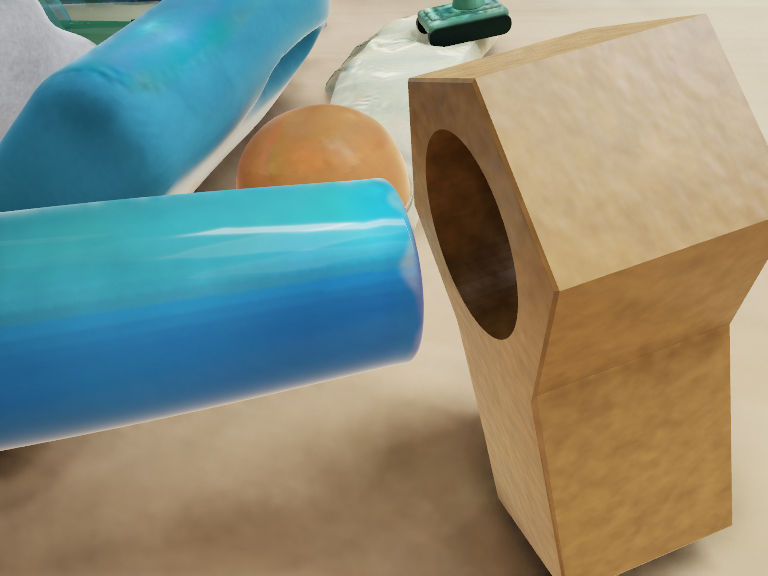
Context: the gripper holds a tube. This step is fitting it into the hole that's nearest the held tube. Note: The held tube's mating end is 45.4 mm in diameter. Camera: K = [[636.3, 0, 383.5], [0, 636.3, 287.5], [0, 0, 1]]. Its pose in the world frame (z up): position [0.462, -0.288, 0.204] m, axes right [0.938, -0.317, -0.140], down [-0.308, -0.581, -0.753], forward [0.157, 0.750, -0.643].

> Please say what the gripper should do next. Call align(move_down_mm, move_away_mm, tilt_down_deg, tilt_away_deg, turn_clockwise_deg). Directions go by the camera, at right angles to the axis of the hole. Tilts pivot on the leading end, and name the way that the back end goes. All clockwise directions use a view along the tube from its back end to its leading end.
align(-2.3, -7.3, 9, 5, 0)

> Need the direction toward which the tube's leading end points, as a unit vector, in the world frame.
[0.98, -0.03, -0.17]

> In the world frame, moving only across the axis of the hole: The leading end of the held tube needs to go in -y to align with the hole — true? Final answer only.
Yes

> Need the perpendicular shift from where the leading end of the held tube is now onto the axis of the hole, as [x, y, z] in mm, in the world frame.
[0.0, -4.3, 6.4]
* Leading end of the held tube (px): (394, 270)
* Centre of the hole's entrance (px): (466, 236)
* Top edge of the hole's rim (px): (433, 133)
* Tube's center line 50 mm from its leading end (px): (172, 305)
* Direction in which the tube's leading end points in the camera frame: [0.96, -0.15, 0.24]
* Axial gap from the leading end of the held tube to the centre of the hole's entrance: 16.7 mm
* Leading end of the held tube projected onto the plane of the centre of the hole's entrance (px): (460, 249)
